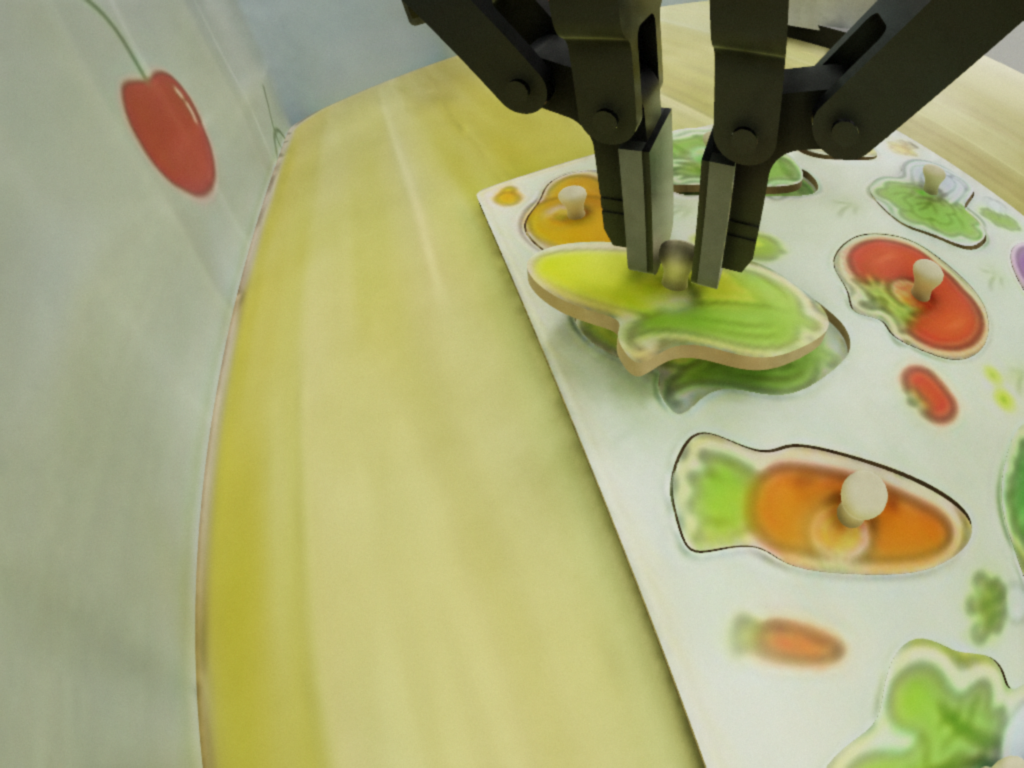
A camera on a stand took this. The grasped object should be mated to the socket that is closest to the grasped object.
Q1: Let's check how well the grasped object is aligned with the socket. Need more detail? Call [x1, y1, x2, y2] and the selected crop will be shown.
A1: [410, 80, 1020, 690]
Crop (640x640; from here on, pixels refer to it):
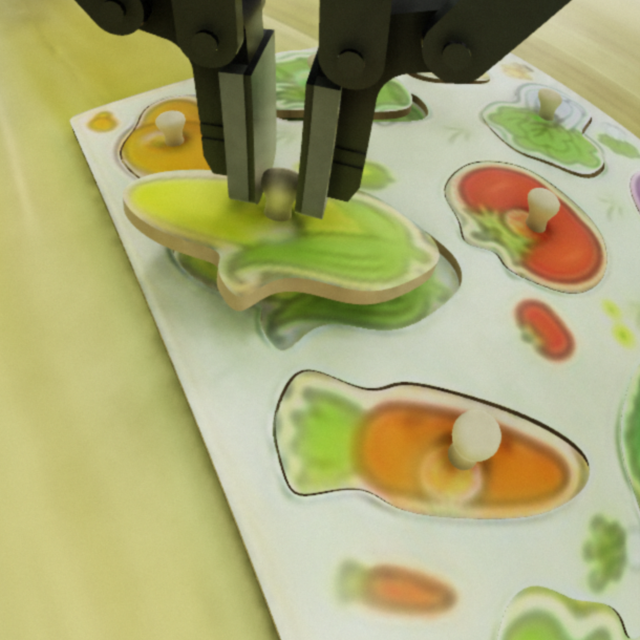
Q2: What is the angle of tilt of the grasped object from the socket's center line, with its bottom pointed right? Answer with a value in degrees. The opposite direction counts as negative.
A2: -8.3
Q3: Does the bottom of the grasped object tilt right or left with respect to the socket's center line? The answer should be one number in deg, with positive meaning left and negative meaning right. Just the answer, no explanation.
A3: 8.3
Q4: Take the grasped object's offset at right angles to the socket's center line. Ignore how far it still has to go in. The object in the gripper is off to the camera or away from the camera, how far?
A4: To the camera, 5 mm.
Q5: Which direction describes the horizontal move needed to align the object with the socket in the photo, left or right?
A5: Right
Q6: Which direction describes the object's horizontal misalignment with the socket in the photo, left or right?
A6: Left
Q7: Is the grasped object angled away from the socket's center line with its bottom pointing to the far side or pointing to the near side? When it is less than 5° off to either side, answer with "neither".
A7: near side
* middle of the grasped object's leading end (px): [281, 233]
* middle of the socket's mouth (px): [318, 260]
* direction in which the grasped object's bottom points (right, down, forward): [0.07, 0.71, 0.70]
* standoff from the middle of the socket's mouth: 13 mm
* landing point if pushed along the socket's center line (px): [281, 271]
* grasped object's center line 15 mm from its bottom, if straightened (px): [280, 185]
